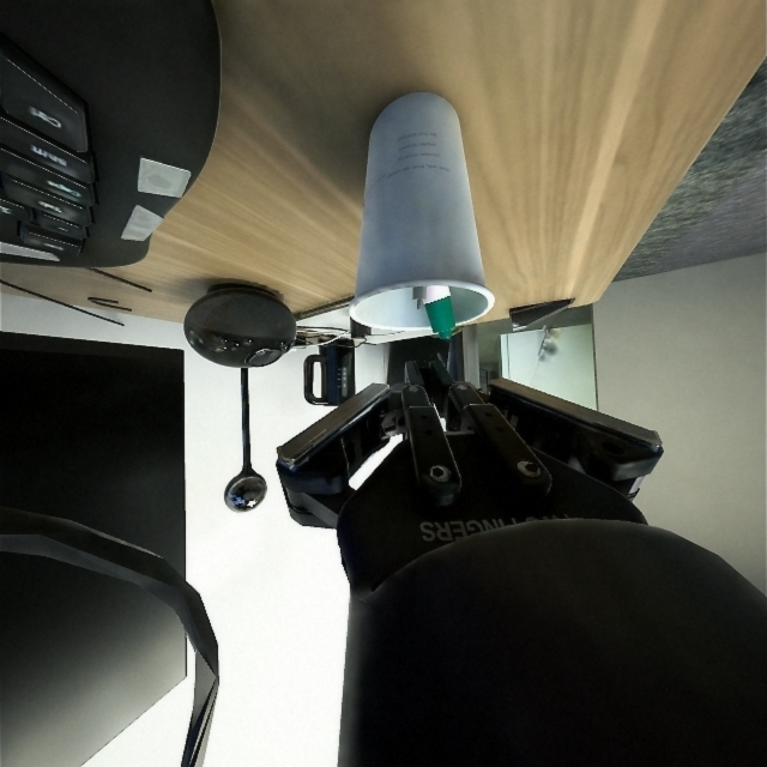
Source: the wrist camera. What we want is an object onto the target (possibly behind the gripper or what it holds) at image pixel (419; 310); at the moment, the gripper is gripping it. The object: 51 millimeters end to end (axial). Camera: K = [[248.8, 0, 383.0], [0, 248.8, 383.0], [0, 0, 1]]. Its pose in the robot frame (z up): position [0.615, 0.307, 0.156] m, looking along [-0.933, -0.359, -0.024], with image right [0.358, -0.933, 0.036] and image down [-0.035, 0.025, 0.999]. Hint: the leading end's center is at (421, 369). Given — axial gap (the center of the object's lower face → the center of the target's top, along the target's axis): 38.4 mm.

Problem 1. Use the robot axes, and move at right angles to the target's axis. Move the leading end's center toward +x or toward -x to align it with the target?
+x

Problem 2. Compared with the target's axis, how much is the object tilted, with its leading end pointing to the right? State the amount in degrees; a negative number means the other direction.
0

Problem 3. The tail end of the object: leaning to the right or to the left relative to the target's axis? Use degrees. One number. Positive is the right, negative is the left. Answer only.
0

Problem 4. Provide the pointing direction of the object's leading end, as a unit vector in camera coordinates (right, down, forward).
[-0.03, -1.00, 0.07]

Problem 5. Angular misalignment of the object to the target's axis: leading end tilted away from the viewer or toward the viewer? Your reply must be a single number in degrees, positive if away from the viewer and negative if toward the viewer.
3

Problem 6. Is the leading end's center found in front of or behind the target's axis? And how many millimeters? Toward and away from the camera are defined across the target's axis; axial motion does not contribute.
Can't tell exactly from this view: somewhere between 3 mm in front and 8 mm behind. A closer look or another angle would help.

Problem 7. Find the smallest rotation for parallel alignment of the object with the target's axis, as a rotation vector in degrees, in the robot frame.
[1, -3, 0]

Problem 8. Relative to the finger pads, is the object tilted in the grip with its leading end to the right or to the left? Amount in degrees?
Can't tell exactly from this view: somewhere between 6° left and 39° right. A closer look or another angle would help.

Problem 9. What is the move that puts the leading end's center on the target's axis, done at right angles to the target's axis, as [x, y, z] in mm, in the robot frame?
[5.2, 3.1, 0.0]

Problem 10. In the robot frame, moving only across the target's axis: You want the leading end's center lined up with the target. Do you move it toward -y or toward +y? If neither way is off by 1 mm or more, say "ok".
+y

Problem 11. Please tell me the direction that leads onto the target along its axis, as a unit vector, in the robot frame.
[0.00, 0.00, -1.00]
